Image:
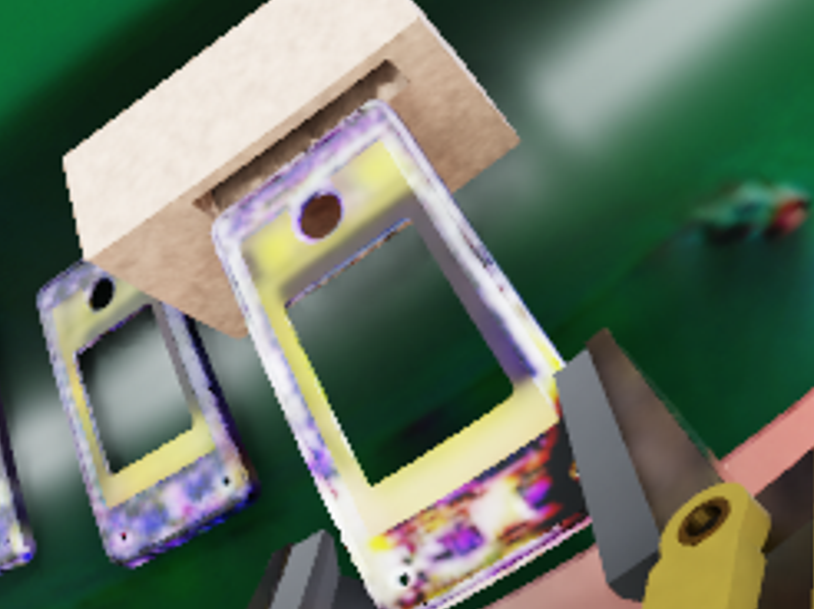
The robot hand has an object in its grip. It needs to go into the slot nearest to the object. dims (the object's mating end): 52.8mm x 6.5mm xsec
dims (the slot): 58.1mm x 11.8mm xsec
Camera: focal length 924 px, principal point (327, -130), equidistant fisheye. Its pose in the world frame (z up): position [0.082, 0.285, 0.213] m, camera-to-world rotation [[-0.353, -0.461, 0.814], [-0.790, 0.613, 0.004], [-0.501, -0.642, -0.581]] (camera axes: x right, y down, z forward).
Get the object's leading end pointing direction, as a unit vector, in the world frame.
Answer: [1.00, 0.01, 0.03]
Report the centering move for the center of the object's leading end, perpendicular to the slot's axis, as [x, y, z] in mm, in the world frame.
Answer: [0.0, -3.5, 1.9]
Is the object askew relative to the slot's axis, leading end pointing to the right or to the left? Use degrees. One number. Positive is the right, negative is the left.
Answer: -1
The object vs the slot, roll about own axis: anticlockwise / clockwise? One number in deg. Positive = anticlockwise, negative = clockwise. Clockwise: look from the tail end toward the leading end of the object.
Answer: 2
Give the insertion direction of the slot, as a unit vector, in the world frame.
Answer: [1.00, 0.00, 0.00]
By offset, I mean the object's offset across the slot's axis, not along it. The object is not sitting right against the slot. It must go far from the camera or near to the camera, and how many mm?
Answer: Near to the camera, by 2.8 mm.
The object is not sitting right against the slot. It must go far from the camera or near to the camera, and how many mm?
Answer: Near to the camera, by 2.8 mm.
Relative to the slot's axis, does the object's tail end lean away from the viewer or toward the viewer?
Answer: away
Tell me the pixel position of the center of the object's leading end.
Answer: (297, 165)
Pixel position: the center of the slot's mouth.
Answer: (300, 144)
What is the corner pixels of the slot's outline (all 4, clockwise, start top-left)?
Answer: (190, 203), (387, 57), (411, 82), (219, 222)
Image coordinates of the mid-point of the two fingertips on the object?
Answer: (470, 486)
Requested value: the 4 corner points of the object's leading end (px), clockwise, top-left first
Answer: (209, 220), (373, 94), (387, 106), (225, 229)
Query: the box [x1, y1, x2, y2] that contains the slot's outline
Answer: [190, 57, 411, 222]
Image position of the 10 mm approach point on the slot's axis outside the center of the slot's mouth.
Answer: (315, 174)
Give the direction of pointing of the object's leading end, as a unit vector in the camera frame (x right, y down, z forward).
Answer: [-0.37, -0.48, 0.80]
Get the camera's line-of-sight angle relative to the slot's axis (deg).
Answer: 49°
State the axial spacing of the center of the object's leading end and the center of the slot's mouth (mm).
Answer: 2.9 mm
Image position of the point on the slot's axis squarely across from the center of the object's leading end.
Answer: (304, 153)
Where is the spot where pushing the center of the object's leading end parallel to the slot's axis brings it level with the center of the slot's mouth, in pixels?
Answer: (293, 156)
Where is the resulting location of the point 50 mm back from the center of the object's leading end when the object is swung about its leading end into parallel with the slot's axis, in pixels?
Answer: (381, 334)
